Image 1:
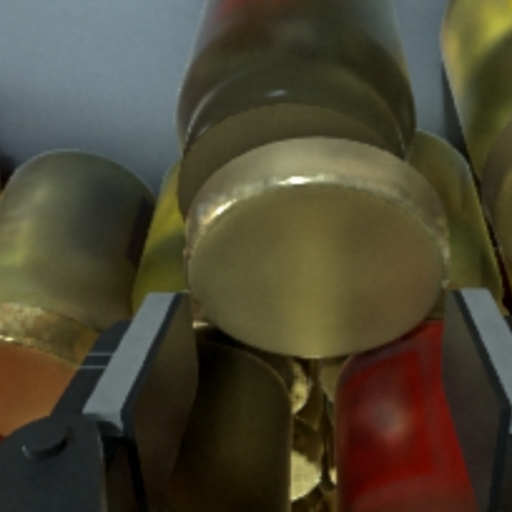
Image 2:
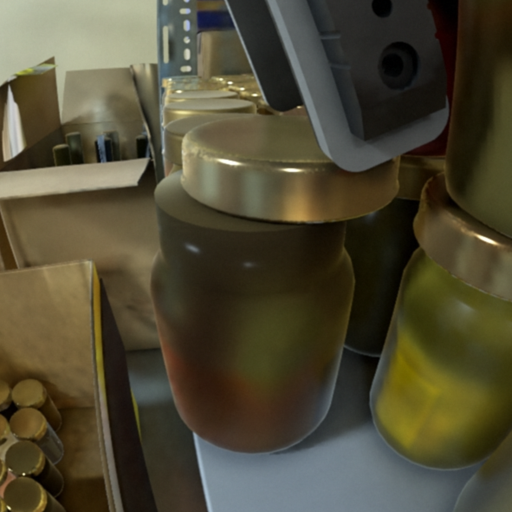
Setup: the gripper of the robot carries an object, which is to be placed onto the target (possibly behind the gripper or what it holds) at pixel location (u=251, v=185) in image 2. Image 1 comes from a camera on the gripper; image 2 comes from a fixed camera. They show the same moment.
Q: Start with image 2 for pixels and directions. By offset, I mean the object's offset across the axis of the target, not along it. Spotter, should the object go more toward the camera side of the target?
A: Yes

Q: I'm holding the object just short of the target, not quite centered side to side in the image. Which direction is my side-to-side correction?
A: Leftward.

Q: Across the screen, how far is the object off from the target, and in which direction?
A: 8.7 mm to the right
